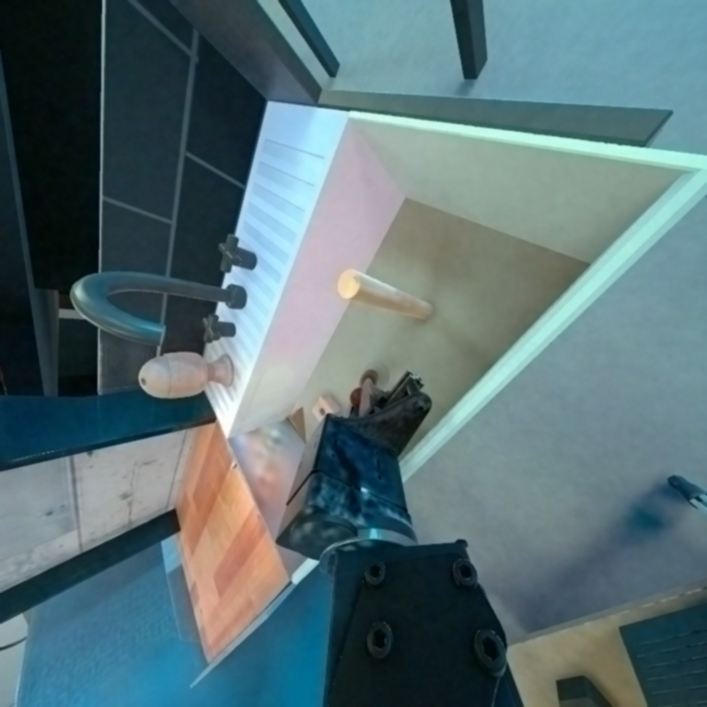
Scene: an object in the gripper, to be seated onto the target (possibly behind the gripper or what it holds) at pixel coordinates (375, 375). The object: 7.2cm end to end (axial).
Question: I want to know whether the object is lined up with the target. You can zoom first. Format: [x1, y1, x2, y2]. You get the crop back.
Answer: [320, 330, 420, 430]
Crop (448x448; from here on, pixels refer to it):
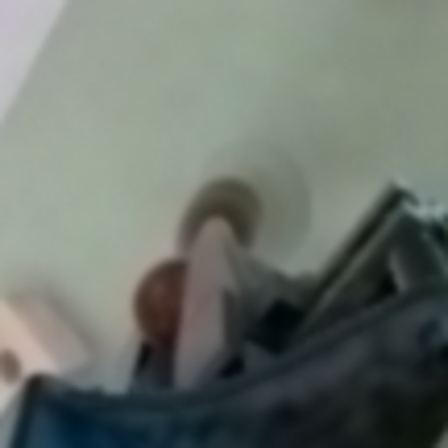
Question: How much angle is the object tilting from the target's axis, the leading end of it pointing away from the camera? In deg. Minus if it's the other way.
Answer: 21
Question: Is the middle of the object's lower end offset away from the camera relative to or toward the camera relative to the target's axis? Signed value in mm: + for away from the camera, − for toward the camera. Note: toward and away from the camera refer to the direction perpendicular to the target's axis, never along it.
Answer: 0
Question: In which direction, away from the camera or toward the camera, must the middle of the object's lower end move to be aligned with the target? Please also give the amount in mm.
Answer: 0 mm
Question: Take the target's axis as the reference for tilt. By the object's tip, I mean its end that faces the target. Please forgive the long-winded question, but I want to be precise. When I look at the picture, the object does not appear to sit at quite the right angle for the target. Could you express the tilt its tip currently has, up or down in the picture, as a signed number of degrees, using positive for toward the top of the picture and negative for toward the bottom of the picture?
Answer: +14°
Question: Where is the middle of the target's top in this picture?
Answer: (248, 205)
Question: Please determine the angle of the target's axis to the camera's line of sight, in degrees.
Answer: 32°
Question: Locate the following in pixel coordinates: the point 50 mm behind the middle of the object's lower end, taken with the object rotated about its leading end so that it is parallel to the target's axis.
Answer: (98, 239)
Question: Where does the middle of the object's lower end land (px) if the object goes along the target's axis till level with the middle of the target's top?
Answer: (247, 204)
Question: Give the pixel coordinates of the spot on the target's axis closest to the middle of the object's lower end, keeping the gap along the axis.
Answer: (232, 209)
